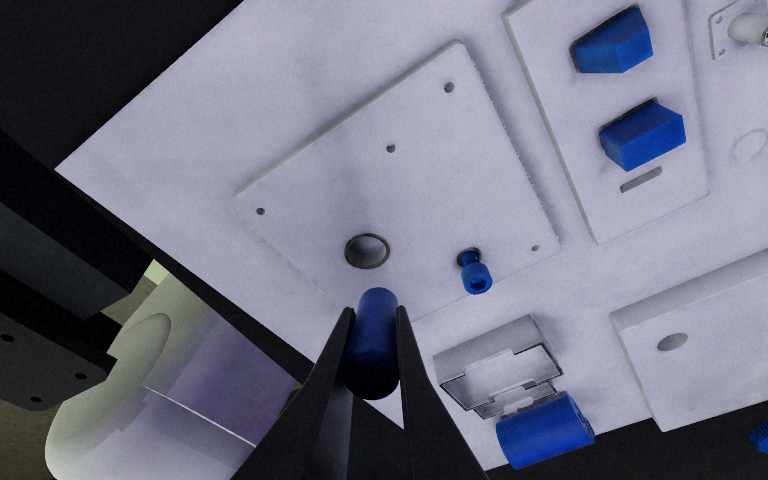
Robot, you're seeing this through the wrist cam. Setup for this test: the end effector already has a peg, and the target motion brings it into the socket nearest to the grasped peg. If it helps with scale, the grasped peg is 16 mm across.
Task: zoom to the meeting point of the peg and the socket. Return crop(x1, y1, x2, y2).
crop(250, 140, 590, 480)
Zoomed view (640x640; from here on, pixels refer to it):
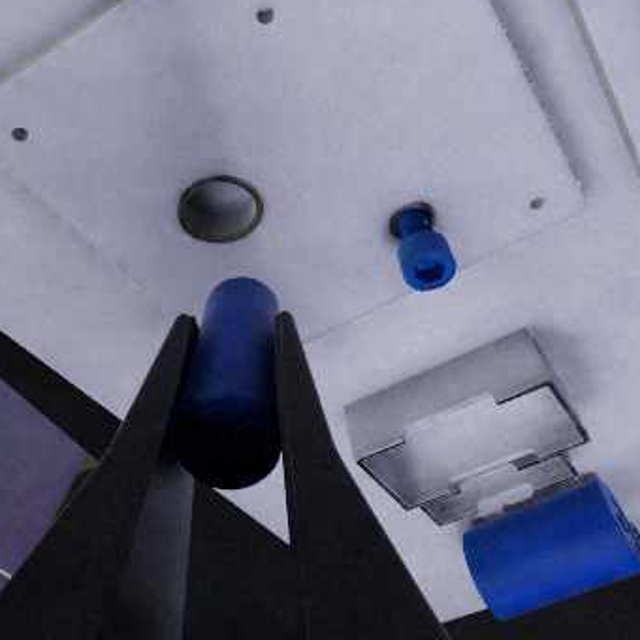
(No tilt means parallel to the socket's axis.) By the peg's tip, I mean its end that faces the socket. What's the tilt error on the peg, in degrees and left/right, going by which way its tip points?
4° right
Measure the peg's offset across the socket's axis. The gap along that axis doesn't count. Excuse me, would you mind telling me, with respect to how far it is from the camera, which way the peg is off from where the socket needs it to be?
Too far from the camera
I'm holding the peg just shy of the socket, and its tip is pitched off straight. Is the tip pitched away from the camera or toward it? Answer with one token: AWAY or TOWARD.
AWAY
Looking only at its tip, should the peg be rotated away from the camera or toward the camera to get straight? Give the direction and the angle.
Toward the camera, 24°
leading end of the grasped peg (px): [242, 311]
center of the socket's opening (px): [220, 211]
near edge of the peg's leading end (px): [241, 276]
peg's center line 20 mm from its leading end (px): [237, 355]
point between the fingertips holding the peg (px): [231, 321]
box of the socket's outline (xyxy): [184, 182, 256, 238]
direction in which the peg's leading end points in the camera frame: [0.03, -0.23, 0.97]
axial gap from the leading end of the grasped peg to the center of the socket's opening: 33 mm
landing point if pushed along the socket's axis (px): [235, 213]
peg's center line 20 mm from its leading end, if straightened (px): [247, 389]
